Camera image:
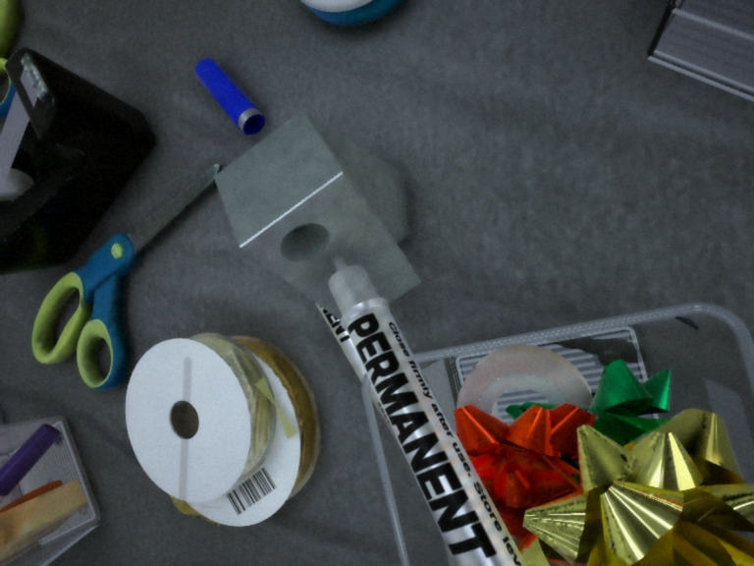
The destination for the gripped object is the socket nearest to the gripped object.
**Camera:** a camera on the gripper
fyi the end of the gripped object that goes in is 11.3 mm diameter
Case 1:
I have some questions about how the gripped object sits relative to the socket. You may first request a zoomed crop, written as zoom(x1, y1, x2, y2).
zoom(250, 190, 420, 360)
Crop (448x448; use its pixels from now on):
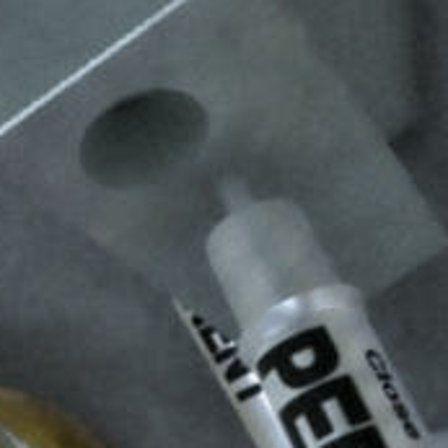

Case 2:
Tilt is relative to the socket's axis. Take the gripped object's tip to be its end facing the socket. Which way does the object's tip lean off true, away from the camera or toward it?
Toward

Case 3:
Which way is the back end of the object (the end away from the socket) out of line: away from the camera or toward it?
Away from the camera

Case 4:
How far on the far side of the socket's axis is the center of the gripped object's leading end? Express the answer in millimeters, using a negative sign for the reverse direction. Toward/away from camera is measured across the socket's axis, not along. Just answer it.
+9.1
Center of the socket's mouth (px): (145, 141)
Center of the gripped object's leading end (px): (226, 176)
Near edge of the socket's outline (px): (121, 98)
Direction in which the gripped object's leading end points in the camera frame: [-0.41, -0.76, 0.49]
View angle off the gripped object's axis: 55°
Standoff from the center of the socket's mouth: 1.9 mm
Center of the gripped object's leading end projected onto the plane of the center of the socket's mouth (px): (220, 165)
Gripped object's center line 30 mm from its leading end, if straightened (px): (341, 389)
